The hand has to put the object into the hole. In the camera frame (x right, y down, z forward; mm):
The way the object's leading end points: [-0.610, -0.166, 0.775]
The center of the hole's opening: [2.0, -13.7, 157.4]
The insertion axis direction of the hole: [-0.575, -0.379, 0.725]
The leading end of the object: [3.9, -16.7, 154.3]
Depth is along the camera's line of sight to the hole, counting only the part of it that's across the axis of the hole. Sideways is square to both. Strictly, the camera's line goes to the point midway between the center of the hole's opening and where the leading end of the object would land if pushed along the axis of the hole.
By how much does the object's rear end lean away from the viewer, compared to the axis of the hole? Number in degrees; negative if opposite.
-4
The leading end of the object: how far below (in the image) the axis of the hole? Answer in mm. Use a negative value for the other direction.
-4
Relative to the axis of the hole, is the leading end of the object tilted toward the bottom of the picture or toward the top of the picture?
down
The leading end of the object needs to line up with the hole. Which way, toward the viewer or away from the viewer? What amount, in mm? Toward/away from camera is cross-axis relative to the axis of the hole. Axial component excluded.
2 mm away
